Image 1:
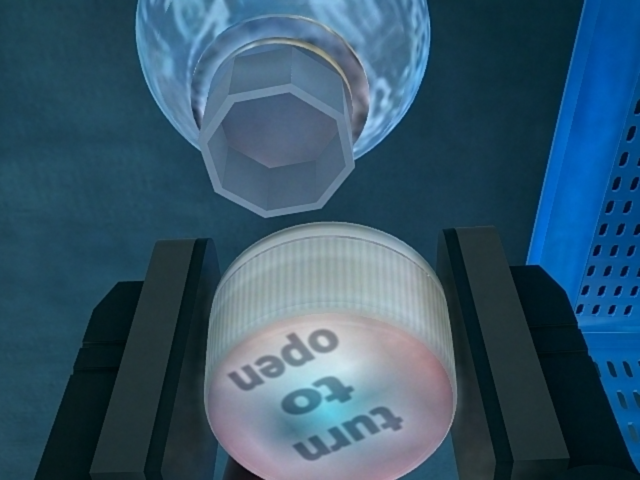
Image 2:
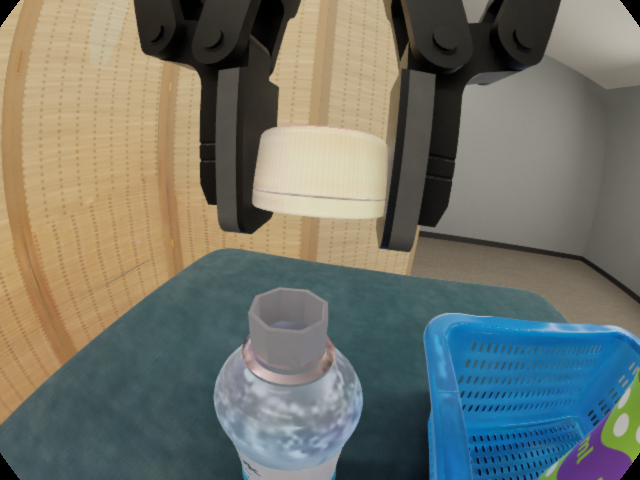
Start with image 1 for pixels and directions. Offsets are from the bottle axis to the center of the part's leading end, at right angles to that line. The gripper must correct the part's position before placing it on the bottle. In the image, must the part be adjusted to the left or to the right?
To the left
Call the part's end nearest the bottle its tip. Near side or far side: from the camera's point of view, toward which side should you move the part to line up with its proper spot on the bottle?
Near side
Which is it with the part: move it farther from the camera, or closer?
Move it closer to the camera, 5 mm.
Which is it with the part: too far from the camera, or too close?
Too far from the camera, 5 mm.
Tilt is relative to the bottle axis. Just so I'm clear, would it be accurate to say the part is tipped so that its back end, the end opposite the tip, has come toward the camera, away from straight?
Yes
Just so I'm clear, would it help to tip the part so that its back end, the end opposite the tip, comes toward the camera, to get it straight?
No
